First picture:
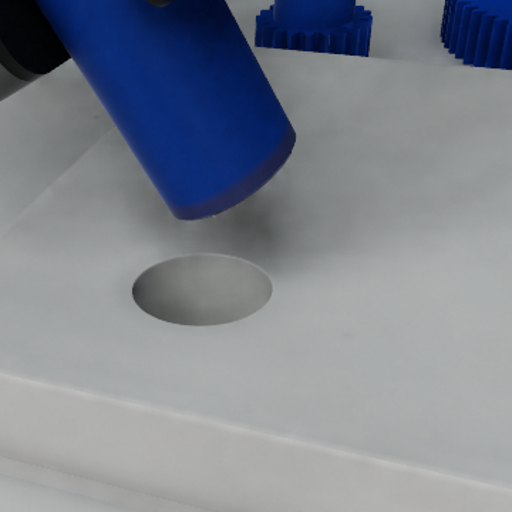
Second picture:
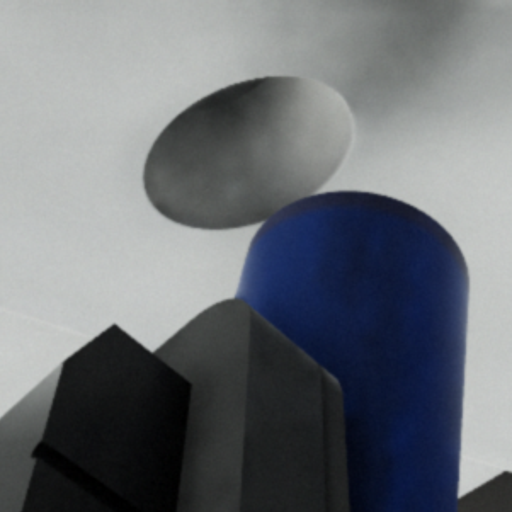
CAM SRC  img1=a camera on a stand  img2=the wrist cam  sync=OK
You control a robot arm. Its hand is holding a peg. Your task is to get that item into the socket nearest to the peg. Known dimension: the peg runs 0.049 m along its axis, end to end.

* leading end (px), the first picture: (233, 175)
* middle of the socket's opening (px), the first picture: (202, 287)
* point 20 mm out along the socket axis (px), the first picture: (202, 122)
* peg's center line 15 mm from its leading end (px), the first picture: (165, 59)
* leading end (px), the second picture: (356, 277)
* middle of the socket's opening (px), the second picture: (250, 159)
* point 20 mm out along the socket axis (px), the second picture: (334, 372)
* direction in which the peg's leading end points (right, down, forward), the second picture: [0.17, -0.69, 0.71]
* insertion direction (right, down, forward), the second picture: [-0.29, -0.81, 0.50]
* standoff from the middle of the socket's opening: 13 mm
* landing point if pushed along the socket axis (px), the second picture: (300, 146)
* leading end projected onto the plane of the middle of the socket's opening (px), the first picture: (231, 278)
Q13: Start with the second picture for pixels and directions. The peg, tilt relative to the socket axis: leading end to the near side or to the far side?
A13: far side
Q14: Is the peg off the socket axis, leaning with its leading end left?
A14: no
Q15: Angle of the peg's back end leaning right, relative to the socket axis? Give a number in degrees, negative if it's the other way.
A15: -21
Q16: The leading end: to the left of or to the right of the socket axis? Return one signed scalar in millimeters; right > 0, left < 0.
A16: 4
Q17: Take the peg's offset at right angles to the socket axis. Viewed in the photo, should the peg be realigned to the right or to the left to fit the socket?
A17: Left
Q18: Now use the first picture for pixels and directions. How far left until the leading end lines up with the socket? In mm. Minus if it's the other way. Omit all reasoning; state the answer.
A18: 4
